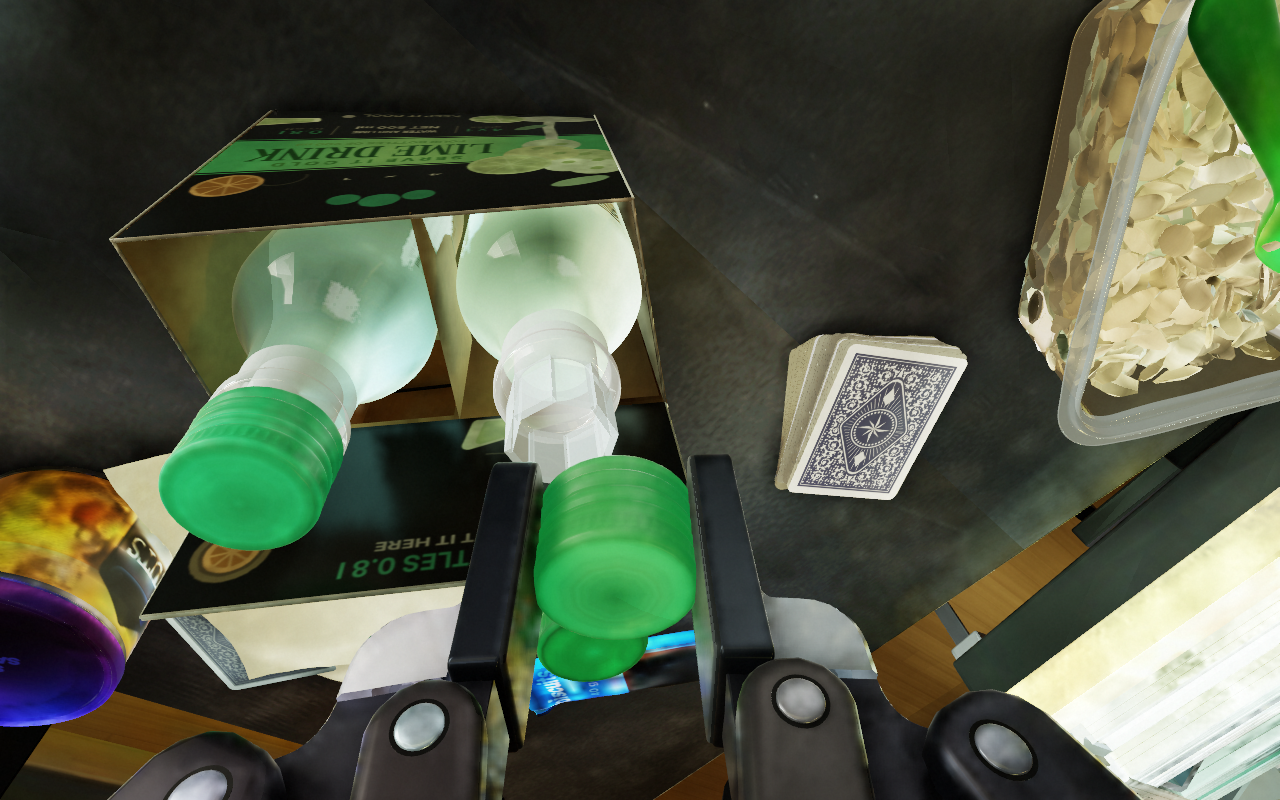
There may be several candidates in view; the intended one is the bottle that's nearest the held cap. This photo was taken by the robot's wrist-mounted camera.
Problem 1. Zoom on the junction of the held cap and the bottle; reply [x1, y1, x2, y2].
[430, 340, 770, 680]
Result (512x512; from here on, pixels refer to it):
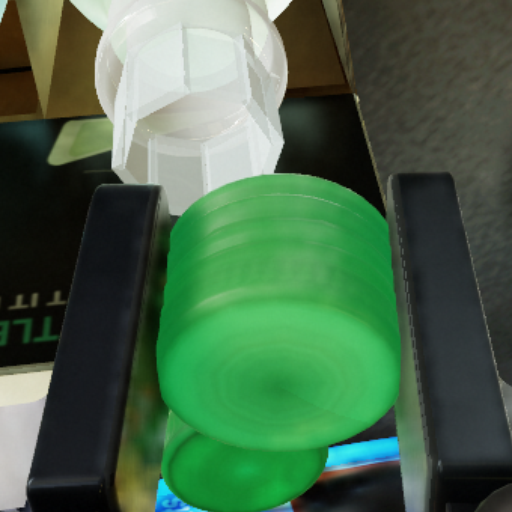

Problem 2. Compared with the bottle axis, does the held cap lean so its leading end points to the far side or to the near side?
near side

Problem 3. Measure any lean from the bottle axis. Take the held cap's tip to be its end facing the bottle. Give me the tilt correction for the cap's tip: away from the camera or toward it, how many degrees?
Away from the camera, 2.3°

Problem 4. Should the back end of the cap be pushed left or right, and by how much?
Right, 6.8°

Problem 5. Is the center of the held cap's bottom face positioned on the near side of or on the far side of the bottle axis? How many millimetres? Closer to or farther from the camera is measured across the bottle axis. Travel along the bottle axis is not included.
far side, 6 mm

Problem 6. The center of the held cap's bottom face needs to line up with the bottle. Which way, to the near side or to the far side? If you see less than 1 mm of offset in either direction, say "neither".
near side
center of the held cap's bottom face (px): (281, 249)
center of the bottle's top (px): (197, 155)
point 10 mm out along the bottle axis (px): (201, 210)
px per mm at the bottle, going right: 8.6
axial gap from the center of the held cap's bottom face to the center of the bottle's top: 12 mm
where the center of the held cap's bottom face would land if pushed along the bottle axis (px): (270, 183)
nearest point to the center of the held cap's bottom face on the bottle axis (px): (202, 221)
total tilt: 7.2°
